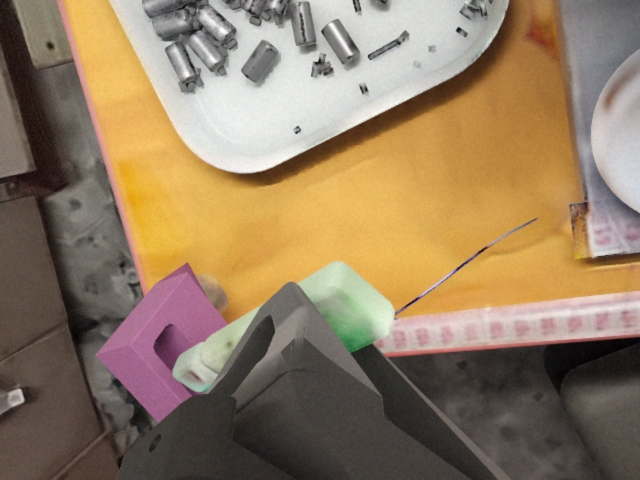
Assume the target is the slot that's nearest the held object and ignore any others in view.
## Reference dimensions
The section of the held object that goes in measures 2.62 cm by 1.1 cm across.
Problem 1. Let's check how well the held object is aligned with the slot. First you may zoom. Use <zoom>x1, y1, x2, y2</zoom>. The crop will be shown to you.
<zoom>90, 140, 430, 480</zoom>
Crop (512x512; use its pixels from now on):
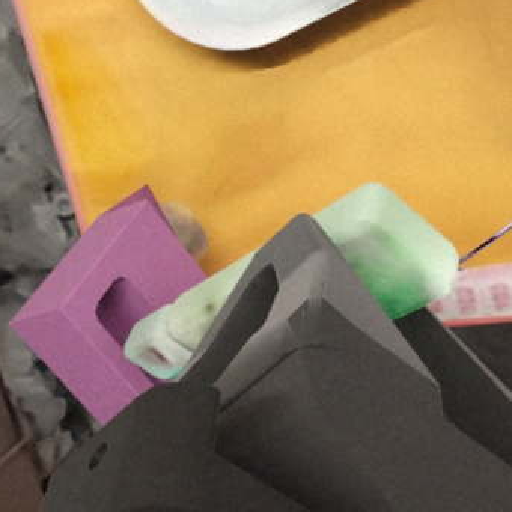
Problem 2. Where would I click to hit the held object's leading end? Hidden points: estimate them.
[165, 366]
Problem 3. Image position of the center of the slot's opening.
[143, 334]
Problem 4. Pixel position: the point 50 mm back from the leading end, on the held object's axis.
[300, 294]
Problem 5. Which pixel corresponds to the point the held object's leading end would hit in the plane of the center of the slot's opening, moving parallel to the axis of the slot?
[146, 370]
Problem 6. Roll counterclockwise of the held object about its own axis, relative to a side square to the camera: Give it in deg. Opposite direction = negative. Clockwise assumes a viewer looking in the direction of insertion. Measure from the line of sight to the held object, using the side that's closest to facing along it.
35
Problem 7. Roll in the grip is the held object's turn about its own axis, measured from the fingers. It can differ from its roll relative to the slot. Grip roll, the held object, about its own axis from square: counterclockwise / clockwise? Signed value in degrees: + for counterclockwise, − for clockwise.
0
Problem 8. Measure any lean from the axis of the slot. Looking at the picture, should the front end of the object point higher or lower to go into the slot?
higher
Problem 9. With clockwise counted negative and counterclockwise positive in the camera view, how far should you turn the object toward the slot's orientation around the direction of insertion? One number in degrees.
-9°
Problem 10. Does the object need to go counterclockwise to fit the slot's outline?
No
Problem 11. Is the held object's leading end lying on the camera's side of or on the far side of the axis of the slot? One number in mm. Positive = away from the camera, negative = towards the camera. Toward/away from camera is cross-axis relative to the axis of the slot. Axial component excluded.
-1.3
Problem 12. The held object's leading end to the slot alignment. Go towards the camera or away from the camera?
Away
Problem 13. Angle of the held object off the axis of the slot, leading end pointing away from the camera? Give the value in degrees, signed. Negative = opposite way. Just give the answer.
6
